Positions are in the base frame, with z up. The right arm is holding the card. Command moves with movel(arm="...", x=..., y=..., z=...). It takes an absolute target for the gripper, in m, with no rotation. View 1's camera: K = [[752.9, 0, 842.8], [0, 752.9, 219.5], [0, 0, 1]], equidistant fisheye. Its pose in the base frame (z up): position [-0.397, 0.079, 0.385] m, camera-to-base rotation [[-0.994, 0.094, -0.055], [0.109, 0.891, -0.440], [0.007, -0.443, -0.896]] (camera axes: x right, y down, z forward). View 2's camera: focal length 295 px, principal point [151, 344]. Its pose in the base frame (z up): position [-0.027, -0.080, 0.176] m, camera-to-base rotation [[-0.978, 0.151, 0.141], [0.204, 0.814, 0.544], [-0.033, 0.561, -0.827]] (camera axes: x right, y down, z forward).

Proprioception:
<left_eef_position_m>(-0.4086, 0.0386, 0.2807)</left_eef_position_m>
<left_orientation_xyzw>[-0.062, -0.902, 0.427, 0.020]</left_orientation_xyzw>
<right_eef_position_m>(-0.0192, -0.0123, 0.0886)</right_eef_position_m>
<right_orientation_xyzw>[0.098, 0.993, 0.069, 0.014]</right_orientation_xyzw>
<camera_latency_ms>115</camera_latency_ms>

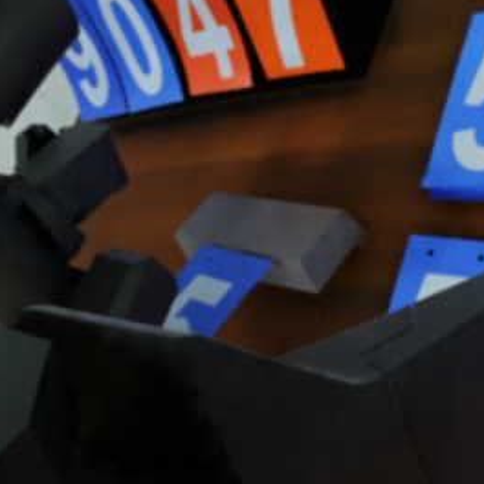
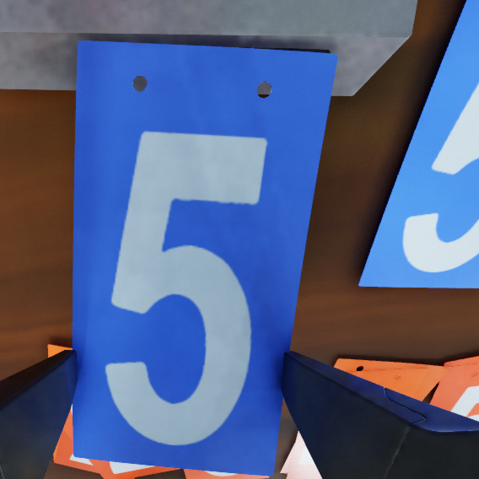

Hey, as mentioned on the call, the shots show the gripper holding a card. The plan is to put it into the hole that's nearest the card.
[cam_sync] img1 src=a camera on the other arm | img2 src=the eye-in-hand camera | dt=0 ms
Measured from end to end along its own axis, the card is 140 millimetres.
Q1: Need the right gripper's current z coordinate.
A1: 0.0886
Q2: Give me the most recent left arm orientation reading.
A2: [-0.062, -0.902, 0.427, 0.020]
